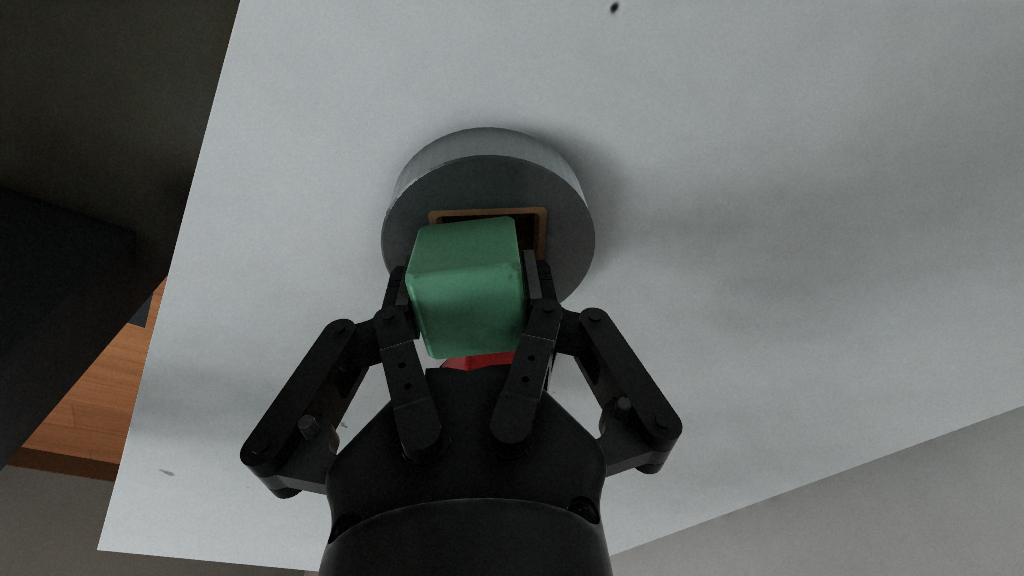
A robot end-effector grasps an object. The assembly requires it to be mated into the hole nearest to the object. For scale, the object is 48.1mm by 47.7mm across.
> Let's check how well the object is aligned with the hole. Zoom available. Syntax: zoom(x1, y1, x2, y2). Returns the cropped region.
zoom(370, 140, 610, 380)
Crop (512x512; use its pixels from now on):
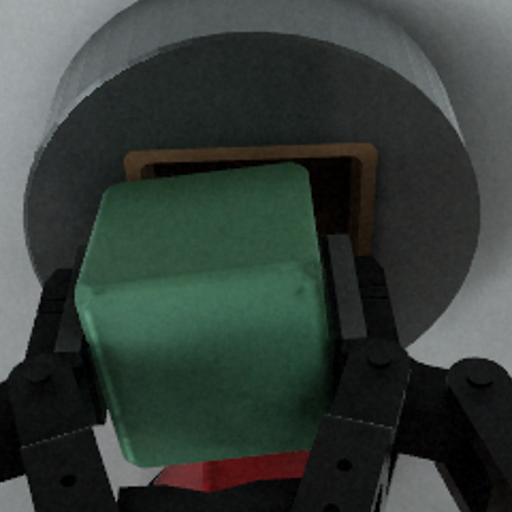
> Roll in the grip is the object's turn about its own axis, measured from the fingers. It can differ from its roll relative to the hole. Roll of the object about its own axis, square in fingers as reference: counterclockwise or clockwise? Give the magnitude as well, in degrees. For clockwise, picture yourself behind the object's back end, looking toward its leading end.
Counterclockwise, 6°
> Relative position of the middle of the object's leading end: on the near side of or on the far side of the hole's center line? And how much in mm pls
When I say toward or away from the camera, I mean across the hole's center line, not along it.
0 mm
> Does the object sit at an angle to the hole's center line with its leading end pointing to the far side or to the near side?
Far side
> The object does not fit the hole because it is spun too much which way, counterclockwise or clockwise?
counterclockwise
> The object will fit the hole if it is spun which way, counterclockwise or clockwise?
clockwise
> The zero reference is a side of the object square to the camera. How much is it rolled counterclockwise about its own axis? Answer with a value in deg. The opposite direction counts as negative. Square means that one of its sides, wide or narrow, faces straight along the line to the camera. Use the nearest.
+11
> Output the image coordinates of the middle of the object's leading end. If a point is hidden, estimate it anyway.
(221, 256)
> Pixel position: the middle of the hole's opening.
(255, 247)
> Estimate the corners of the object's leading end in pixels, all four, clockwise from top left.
(104, 181), (305, 157), (324, 323), (147, 344)
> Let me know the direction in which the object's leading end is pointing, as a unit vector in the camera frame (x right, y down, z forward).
[-0.05, -0.57, 0.82]
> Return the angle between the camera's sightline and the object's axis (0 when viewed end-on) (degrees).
31°
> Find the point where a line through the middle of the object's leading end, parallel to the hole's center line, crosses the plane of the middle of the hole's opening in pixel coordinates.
(221, 247)
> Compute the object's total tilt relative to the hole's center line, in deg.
8°
